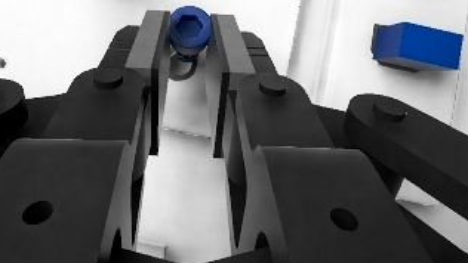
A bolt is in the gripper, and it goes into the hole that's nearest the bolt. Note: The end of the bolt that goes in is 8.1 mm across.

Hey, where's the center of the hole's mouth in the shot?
[179, 63]
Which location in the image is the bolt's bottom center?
[187, 51]
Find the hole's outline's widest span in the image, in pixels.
25 px
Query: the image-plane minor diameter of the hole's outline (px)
24 px
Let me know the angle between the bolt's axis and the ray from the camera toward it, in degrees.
14.6 degrees
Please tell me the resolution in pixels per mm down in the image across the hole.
2.8
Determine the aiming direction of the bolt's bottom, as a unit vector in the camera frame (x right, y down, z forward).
[-0.07, 0.25, 0.97]
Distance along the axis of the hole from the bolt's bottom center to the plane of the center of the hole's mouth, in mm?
Can't tell exactly when looking along the axis: probably 0 to 7 mm. A look from the side would settle it.
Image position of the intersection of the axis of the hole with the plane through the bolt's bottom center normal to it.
[179, 62]
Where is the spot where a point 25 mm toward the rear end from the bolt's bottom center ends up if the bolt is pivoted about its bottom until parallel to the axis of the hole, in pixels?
[188, 45]
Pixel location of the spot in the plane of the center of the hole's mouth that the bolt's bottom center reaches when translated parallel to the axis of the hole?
[187, 52]
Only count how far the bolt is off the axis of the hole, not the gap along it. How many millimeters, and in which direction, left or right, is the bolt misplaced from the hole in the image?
2.8 mm, right
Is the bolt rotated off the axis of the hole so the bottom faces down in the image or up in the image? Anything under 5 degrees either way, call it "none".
down
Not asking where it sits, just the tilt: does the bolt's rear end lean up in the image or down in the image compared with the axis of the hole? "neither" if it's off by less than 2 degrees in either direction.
up
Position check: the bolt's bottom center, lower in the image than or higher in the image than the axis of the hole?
higher
